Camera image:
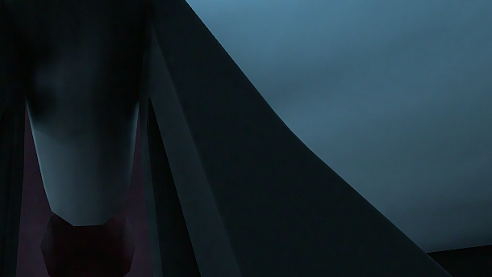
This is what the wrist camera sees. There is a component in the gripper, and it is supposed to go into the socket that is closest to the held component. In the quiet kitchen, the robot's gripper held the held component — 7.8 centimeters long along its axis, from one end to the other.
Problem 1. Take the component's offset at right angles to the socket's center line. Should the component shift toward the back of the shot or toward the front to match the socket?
Toward the front

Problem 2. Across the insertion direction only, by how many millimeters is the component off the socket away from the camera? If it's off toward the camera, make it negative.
+3.3 mm

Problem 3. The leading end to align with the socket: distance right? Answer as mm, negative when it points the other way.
0.3

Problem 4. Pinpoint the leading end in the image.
(87, 184)

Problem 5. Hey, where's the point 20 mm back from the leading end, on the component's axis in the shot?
(86, 133)

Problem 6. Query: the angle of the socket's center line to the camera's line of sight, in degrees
17

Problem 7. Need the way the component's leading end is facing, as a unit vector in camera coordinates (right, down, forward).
[-0.06, 0.60, 0.80]

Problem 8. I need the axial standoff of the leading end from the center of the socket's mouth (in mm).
23.8

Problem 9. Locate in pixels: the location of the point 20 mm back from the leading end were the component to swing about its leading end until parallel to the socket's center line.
(87, 132)

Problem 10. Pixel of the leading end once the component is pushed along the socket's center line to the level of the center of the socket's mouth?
(87, 228)

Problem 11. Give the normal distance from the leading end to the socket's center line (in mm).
3.3
